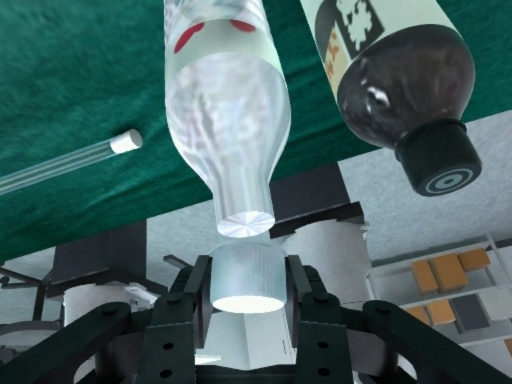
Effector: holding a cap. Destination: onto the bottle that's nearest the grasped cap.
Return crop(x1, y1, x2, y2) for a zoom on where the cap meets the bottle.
crop(140, 180, 310, 350)
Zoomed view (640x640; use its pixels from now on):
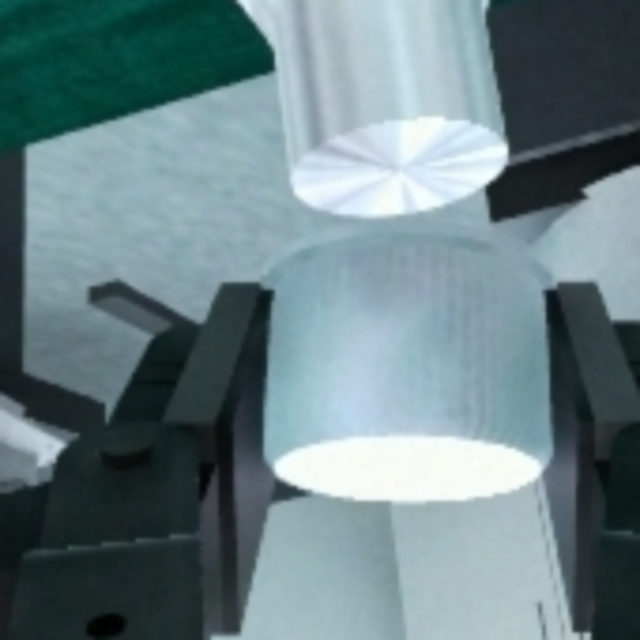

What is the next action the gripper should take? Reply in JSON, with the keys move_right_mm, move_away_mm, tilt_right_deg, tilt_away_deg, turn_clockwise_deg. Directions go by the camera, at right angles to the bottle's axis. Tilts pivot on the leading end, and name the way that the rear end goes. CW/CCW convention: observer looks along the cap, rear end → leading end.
{"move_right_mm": 0.9, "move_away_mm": -5.2, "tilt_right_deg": 9, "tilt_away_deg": 2, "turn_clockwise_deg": 0}

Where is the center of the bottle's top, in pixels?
[400, 171]

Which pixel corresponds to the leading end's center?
[409, 280]

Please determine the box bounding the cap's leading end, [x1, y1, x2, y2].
[262, 219, 555, 330]

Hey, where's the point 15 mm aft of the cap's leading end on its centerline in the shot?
[408, 407]

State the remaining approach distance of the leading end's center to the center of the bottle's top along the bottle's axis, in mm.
12 mm

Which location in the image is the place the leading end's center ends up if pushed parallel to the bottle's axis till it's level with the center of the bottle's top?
[396, 190]
